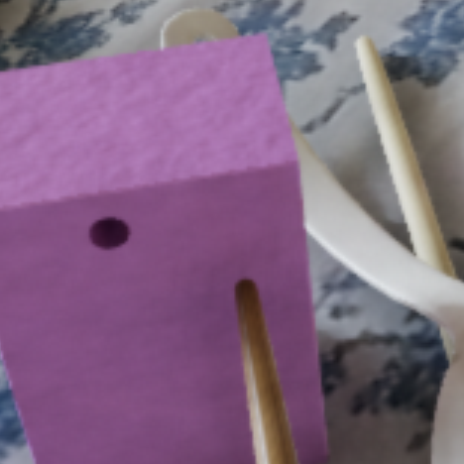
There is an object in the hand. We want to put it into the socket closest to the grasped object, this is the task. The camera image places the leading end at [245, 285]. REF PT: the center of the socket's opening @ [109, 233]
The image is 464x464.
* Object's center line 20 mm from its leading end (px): [262, 380]
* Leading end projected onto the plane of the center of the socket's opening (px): [242, 269]
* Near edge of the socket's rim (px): [106, 217]
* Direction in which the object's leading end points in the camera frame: [-0.19, -0.50, 0.85]
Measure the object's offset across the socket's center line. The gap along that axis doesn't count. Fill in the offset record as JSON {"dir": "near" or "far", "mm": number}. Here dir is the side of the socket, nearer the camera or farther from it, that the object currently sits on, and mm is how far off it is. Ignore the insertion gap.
{"dir": "far", "mm": 9.3}
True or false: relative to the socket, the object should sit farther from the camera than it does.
False
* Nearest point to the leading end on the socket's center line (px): [110, 249]
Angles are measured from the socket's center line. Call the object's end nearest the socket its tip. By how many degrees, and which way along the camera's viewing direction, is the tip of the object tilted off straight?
7° away from the camera
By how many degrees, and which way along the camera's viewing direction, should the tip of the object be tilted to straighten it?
7° toward the camera
